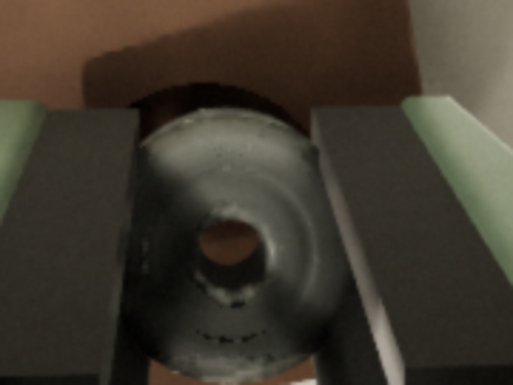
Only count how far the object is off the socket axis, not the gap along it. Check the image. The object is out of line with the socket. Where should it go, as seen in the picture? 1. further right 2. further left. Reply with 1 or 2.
2
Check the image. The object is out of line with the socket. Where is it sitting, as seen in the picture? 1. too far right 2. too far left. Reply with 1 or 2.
1
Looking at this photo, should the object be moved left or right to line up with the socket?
It should be moved left.
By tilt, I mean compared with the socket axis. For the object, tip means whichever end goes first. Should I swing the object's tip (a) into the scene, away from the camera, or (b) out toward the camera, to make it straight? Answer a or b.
b
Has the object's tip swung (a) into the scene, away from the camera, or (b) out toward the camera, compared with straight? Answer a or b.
a
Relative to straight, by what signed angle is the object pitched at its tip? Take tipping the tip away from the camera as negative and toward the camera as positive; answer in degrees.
-16°
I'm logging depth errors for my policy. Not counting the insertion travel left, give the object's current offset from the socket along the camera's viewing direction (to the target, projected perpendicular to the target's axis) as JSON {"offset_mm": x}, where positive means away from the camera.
{"offset_mm": -1}
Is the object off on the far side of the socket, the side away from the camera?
No
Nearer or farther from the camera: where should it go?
farther
